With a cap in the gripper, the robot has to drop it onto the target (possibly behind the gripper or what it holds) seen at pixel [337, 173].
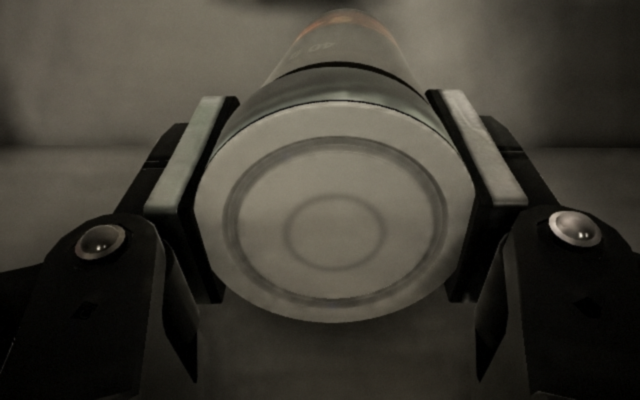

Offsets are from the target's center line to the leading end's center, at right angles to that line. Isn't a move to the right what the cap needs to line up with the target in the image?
Yes
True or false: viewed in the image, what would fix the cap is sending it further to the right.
True
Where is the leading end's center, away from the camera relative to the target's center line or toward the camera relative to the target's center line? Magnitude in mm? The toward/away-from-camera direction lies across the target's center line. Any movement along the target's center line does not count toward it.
toward, 1.0 mm
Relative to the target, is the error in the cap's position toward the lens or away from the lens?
Toward the lens
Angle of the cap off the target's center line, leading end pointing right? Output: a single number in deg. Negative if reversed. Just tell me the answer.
-4
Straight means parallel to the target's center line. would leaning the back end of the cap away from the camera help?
no
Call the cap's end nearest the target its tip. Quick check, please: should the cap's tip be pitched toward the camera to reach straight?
No
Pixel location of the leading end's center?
[332, 185]
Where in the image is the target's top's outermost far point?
[330, 258]
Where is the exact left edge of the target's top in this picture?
[229, 164]
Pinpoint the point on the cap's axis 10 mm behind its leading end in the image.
[334, 223]
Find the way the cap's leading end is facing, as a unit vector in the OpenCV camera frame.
[0.00, -0.59, 0.80]
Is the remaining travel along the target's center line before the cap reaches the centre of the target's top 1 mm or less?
no
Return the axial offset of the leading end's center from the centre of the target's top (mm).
6.7 mm
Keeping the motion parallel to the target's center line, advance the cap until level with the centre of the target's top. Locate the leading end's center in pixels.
[334, 168]
